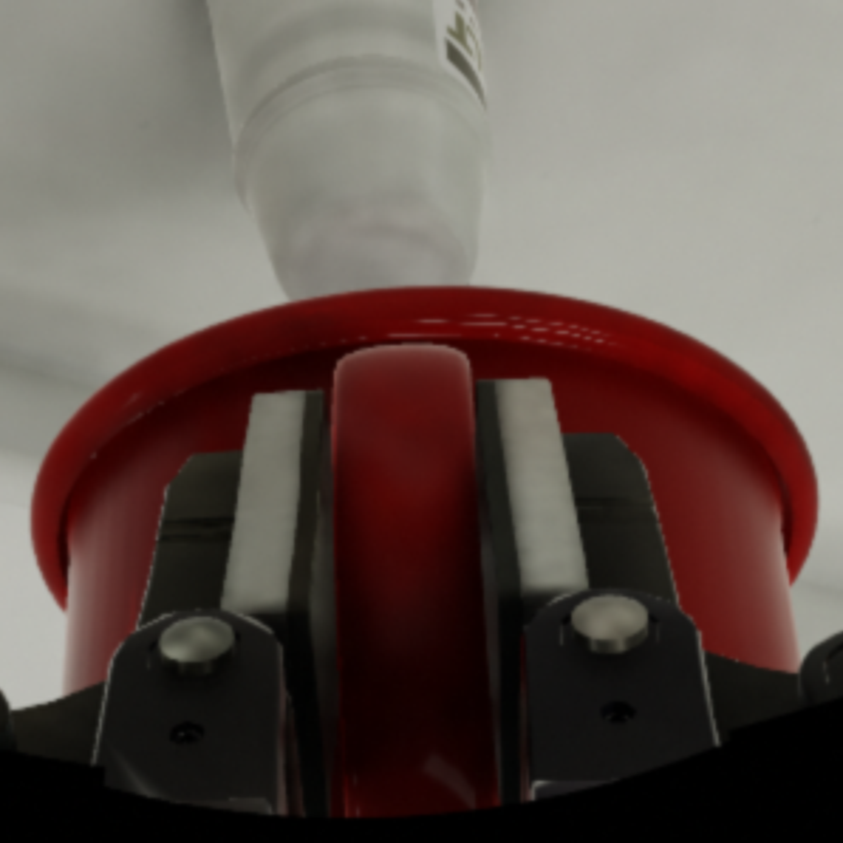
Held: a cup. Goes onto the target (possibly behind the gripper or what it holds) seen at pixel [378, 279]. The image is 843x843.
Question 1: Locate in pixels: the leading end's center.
(421, 515)

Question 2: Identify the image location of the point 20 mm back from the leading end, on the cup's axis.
(427, 665)

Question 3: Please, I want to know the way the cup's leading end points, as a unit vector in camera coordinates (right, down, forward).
[-0.01, -0.78, 0.63]

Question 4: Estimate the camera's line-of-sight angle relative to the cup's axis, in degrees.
57°

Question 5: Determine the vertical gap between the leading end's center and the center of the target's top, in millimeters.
47 mm

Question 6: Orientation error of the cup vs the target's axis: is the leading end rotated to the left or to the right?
right

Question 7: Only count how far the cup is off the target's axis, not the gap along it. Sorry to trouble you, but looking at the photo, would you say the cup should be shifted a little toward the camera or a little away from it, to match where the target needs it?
away

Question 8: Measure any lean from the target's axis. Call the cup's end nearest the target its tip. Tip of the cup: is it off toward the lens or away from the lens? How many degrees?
Toward the lens, 6°

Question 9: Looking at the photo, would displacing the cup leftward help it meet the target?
Yes
